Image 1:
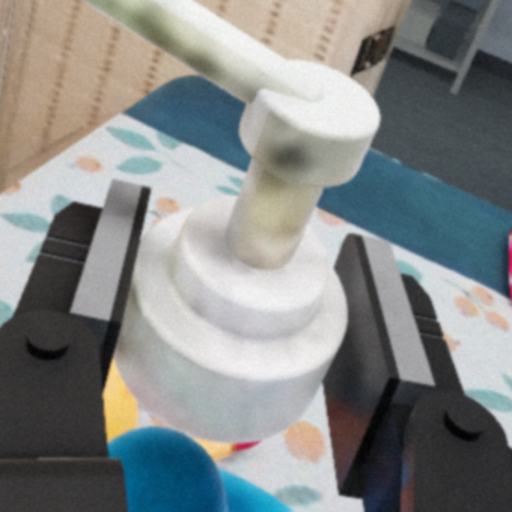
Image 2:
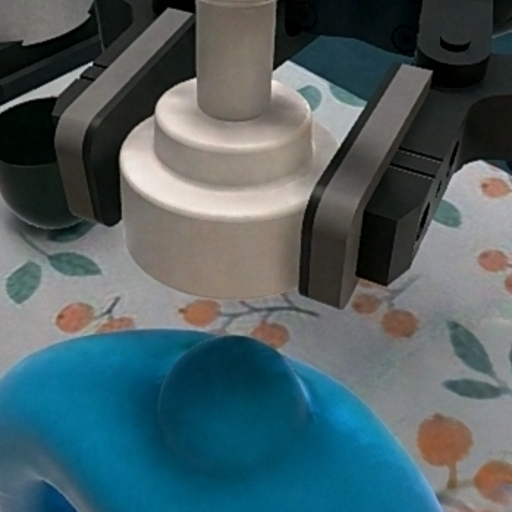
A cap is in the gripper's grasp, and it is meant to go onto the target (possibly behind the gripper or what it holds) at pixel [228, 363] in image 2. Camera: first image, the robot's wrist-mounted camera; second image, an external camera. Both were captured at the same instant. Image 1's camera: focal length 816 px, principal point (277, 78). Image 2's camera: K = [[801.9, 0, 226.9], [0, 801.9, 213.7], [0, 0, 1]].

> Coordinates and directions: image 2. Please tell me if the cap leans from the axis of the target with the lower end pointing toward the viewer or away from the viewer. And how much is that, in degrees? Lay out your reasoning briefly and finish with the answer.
Lower end at (230, 232)
30 mm back along its center line: (233, 71)
If it were straight, that would be at (221, 81)
The difference has a component of 10.9 px away from the viewer
At about 3.66 px/mm, that's 10.9 / 3.66 = 3.0 mm
Its top leans asin(3.0 / 30) = 6° that way, so its lower end points toward the viewer
So: Toward, 6°
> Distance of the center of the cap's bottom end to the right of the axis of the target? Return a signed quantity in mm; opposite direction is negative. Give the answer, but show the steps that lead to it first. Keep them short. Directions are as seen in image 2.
Lower end at (230, 232), target at (228, 363)
Gap along the axis ≈ 31.4 mm
Pushed straight on, it lands at (237, 348)
Its miss has a component of 9.9 px to the right
Scale that way ≈ 5.13 px/mm
Offset = 9.9 / 5.13 = 1.9 mm
So: 1.9
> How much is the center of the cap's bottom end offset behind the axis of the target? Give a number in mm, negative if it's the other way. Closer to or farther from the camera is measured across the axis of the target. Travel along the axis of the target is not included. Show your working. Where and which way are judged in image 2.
Image 2: lower end at (230, 232), target at (228, 363)
Image 1: lower end at (216, 348), target at (169, 457)
Let g be the gap along the axis, d the offset away from image 2's camera, and s the offset to the right in image 2
s ≈ 1.9 mm
In image 2 it looks 21.9 mm out along the axis: 0.61 g + 0.79 d - 0.01 s = 21.9
In image 1 it looks 18.0 mm out along the axis: 0.67 g - 0.56 d - 0.49 s = 18.0
Solving: g = 31.3 mm, d = 3.6 mm
So: 3.6
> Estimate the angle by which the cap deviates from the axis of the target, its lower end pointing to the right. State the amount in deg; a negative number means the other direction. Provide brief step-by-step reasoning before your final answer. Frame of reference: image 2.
Lower end at (230, 232)
30 mm back along its center line: (233, 71)
If it were straight, that would be at (221, 81)
The difference has a component of 13.3 px to the right
At about 6.8 px/mm, that's 13.3 / 6.8 = 2.0 mm
Its top leans asin(2.0 / 30) = 4° that way, so its lower end points to the left
So: -4
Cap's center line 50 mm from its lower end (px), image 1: (313, 112)
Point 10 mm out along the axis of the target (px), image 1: (183, 419)
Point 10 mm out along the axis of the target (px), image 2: (226, 330)
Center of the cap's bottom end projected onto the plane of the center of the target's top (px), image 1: (167, 475)
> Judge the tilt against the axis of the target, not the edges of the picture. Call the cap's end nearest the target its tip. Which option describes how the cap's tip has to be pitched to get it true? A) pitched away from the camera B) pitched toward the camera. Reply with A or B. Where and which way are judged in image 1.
B
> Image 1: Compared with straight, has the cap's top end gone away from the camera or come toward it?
Toward
